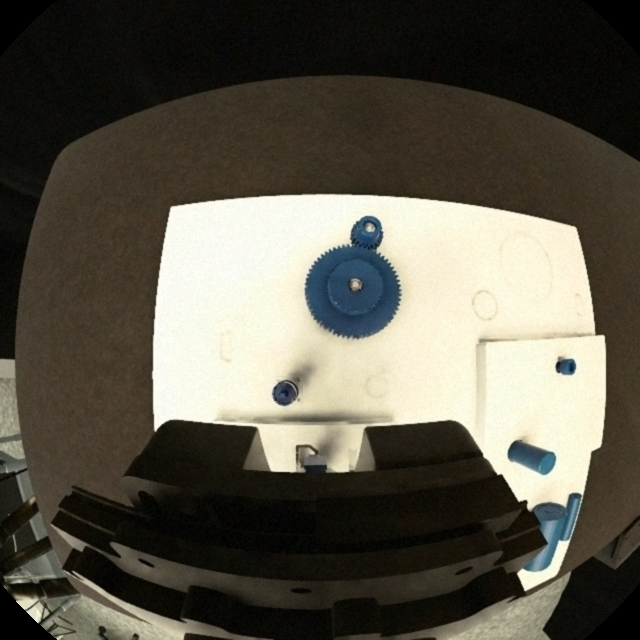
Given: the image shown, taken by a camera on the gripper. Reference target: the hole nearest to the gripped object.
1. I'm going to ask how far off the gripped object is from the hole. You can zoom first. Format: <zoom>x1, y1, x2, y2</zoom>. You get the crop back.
<zoom>270, 420, 370, 520</zoom>
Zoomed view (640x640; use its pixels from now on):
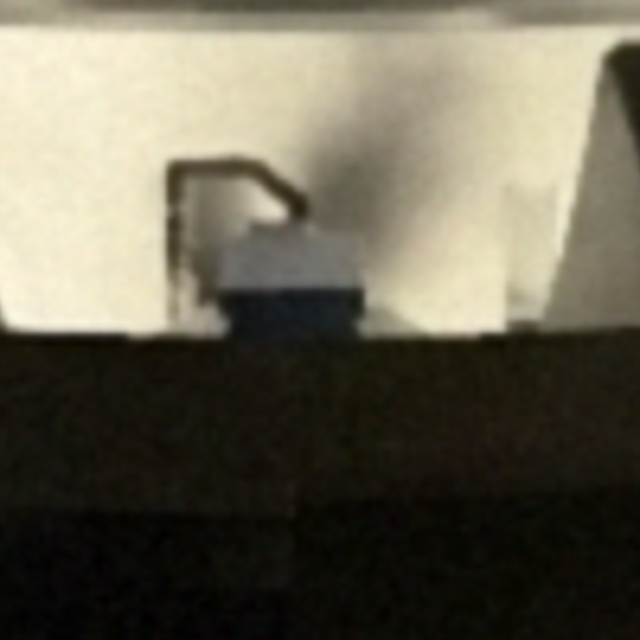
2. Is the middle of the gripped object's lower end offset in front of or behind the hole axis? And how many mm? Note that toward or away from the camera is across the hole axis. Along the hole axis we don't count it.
Behind, 1.3 mm
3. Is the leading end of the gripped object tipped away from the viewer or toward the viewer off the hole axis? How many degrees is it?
Away, 2°
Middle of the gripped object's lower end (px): (295, 303)
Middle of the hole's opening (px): (237, 262)
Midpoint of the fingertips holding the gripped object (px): (285, 343)
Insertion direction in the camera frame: [0.00, 0.14, 0.99]
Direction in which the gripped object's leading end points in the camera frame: [-0.01, 0.17, 0.99]
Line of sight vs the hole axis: 20°
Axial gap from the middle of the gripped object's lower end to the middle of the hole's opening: 6.5 mm
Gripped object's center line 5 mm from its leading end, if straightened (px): (294, 322)
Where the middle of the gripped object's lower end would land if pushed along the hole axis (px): (296, 280)
